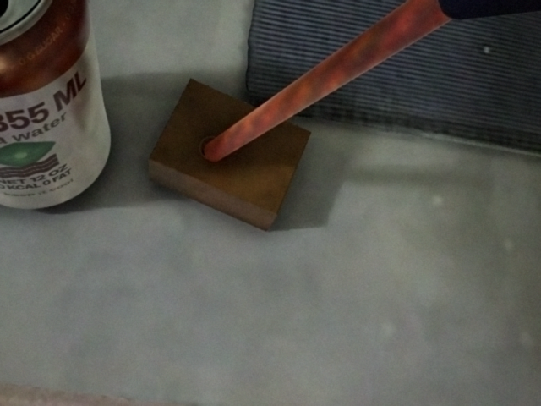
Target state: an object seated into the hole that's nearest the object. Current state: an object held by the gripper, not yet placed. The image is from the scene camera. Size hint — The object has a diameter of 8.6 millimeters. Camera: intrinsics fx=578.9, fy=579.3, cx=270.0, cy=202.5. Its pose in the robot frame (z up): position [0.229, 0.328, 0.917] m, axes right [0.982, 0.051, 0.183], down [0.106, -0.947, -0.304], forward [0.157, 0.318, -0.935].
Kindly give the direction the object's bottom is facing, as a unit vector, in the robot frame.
[-0.26, 0.13, -0.96]
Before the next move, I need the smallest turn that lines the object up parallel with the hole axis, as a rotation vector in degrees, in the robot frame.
[-8, -15, 0]
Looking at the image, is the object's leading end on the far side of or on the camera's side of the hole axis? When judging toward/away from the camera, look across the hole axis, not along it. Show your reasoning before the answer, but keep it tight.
Bottom at [213, 152], hole at [212, 148]
Gap along the axis ≈ 1.8 mm
Pushed straight in, it lands at [212, 153]
Its miss has a component of 5.3 px towards the camera
Scale that way ≈ 2.12 px/mm
Offset = 5.3 / 2.12 = 2.5 mm
Answer: Camera's side
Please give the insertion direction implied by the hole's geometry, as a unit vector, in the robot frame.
[0.00, 0.00, -1.00]
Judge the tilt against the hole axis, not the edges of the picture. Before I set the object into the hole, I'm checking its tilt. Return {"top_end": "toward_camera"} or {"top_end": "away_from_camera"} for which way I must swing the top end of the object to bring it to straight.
{"top_end": "away_from_camera"}
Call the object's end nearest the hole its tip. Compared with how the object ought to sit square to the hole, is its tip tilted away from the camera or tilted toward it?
Away from the camera
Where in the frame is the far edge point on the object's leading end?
[215, 142]
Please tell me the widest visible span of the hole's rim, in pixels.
23 px
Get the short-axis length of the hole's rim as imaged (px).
21 px
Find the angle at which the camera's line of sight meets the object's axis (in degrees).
24°
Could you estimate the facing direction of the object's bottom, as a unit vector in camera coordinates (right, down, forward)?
[-0.42, 0.14, 0.90]
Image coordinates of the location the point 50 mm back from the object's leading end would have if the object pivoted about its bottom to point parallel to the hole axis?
[225, 96]
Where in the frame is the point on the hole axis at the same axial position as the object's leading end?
[212, 146]
